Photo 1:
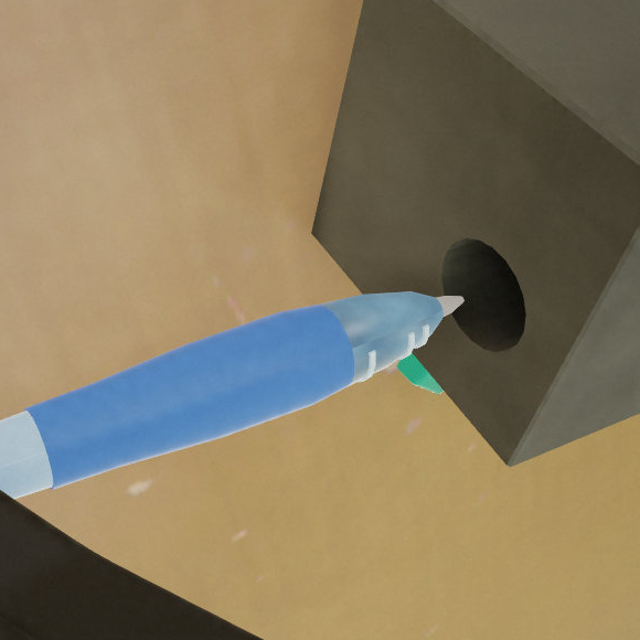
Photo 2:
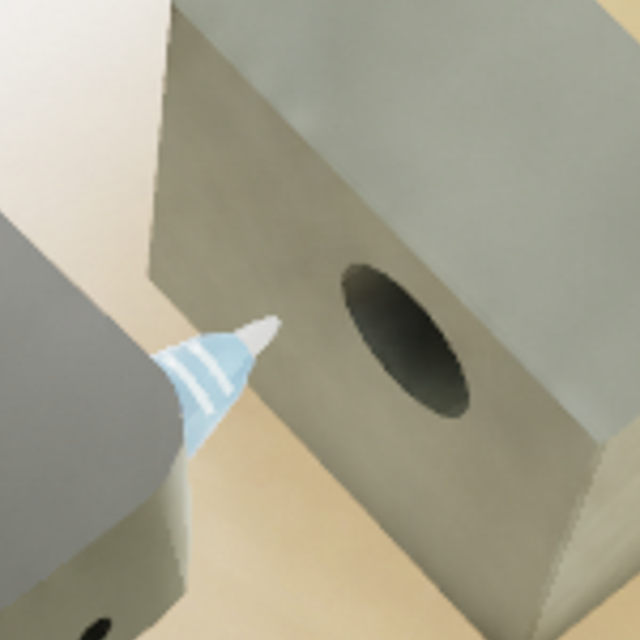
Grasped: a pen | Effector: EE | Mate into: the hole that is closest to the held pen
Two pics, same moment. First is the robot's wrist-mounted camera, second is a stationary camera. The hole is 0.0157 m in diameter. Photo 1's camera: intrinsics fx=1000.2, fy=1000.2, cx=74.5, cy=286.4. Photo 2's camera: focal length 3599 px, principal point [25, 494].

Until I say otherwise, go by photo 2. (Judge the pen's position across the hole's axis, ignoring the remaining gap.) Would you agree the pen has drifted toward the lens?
Yes

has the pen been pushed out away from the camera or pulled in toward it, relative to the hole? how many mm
pulled in toward the camera, 1.7 mm

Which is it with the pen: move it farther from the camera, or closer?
Move it farther from the camera, 1.7 mm.

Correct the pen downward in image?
Yes

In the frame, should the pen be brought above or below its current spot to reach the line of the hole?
Below

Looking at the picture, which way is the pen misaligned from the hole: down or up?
Up
